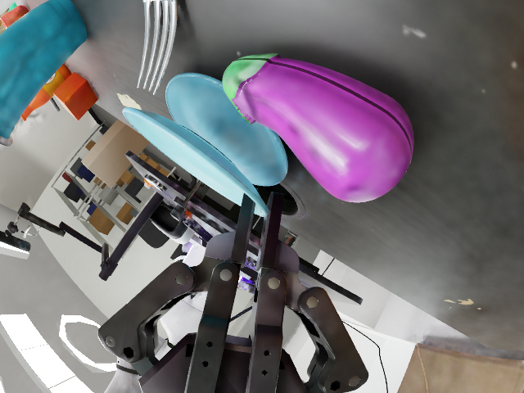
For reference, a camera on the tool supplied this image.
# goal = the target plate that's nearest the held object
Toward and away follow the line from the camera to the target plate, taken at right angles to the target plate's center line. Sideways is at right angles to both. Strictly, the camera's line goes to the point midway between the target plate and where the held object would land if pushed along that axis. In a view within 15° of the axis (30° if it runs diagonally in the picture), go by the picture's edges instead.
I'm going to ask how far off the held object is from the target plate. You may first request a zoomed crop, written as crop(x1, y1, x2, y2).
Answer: crop(160, 0, 460, 300)
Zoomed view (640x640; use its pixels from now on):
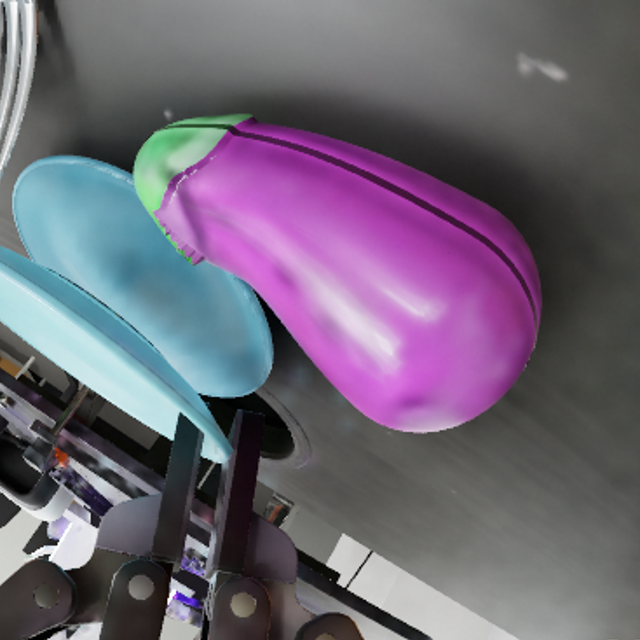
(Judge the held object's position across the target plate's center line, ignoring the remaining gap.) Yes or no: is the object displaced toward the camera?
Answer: Yes
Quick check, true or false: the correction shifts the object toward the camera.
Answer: False
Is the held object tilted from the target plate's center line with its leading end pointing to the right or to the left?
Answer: Left
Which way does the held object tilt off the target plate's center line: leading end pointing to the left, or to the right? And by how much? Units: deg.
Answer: 4° left
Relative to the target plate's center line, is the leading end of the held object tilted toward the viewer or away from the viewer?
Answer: Toward
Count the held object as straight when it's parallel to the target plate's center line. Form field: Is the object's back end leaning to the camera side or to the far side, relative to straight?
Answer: The back end leans 9° to the far side.
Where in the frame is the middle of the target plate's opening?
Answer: [127, 291]
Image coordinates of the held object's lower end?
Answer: [94, 322]
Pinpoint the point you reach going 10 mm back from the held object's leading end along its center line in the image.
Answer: [72, 353]
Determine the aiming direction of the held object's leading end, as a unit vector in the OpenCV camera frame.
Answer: [0.54, -0.82, 0.16]
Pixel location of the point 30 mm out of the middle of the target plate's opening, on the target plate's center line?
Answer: [65, 364]
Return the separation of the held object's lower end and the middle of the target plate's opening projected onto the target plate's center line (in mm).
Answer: 20.1
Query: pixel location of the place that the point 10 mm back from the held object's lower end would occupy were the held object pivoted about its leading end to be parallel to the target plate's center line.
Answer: [71, 350]
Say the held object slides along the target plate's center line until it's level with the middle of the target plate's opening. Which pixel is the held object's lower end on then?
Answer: [139, 271]
